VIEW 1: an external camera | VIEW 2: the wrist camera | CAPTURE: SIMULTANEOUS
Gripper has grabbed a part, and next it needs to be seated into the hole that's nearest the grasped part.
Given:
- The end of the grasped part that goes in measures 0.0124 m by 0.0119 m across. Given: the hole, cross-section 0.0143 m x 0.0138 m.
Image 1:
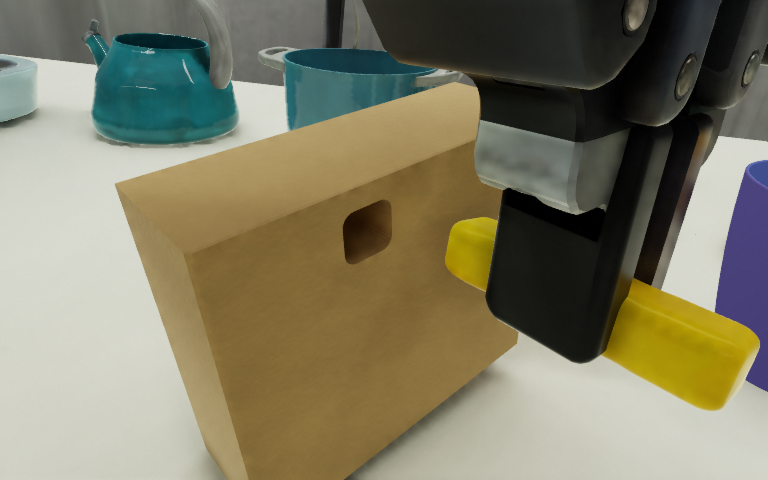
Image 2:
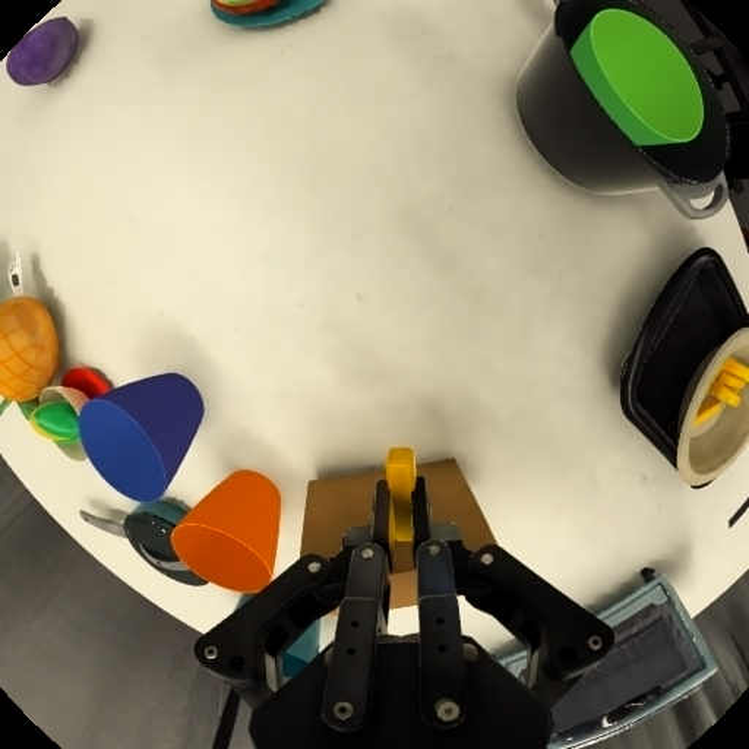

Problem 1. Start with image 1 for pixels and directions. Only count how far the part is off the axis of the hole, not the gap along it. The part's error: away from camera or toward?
Away from the camera.
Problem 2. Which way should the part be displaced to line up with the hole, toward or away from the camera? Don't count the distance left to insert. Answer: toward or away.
toward
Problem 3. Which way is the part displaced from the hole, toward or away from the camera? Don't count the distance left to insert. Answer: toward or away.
away
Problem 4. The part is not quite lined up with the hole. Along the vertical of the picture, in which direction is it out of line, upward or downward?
Upward
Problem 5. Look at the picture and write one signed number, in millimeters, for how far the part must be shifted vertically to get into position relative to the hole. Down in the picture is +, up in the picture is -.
+8.2 mm
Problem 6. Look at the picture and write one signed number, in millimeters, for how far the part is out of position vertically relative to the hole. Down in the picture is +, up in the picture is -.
-8.2 mm
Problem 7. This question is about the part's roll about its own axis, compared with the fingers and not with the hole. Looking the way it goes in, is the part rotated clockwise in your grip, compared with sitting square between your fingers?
Yes
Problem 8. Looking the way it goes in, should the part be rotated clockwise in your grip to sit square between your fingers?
No
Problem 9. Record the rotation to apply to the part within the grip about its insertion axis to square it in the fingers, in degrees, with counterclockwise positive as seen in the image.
+5°
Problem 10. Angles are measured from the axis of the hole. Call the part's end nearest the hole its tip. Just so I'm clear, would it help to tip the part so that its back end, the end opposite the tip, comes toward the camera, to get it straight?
No
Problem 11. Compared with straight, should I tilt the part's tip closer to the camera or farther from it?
Closer to the camera.
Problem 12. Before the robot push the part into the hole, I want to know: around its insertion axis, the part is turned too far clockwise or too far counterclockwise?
Too far clockwise
